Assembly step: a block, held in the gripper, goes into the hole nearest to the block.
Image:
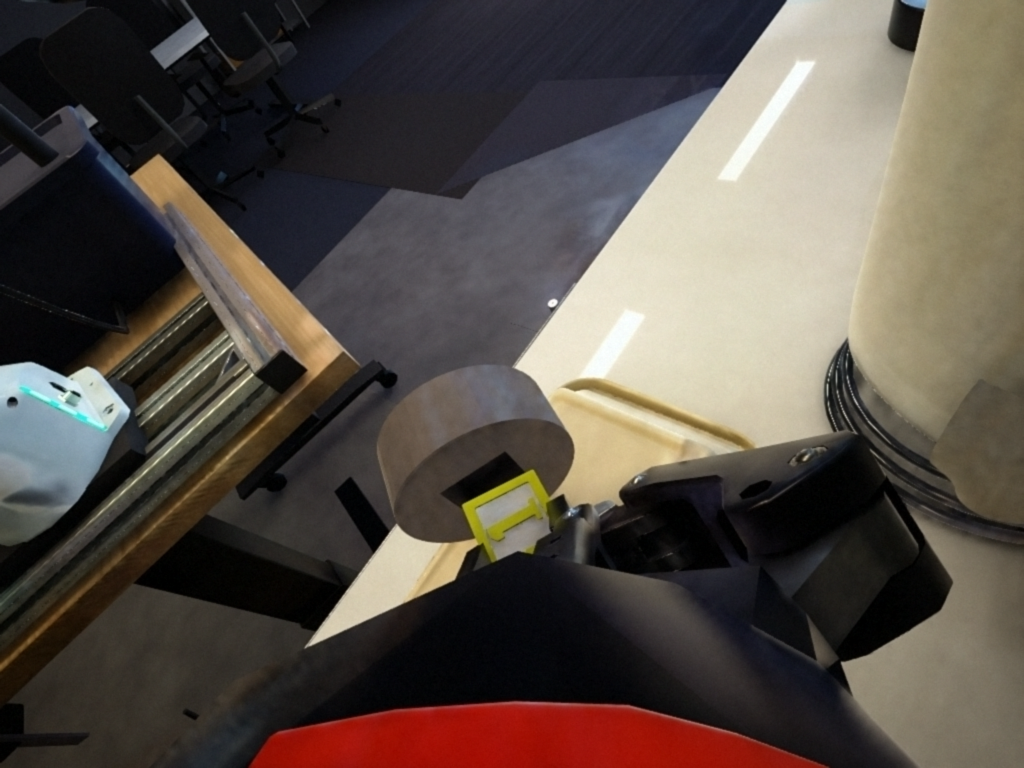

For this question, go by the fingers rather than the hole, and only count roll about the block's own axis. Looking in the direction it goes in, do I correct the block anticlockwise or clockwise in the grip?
anticlockwise
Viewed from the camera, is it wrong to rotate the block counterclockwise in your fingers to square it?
No
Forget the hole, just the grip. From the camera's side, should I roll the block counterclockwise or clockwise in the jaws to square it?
counterclockwise
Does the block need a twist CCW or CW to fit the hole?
It needs a 13° twist CCW.
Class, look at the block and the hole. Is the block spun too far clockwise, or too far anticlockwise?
clockwise
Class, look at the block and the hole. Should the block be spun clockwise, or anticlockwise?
anticlockwise
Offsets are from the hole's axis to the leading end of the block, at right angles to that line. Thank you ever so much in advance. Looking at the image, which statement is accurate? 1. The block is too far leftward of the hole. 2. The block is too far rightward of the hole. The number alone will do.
2
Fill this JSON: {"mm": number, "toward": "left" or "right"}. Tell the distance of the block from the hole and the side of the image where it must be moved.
{"mm": 3.0, "toward": "left"}
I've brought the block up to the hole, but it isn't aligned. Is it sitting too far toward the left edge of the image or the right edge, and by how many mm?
The right edge, 3.0 mm
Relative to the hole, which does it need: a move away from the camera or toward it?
away
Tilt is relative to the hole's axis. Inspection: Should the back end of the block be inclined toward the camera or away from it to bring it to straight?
The back end should be inclined 2° toward the camera.
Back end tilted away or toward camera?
away
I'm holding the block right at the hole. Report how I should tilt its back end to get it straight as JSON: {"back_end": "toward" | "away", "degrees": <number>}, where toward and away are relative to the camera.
{"back_end": "toward", "degrees": 2}
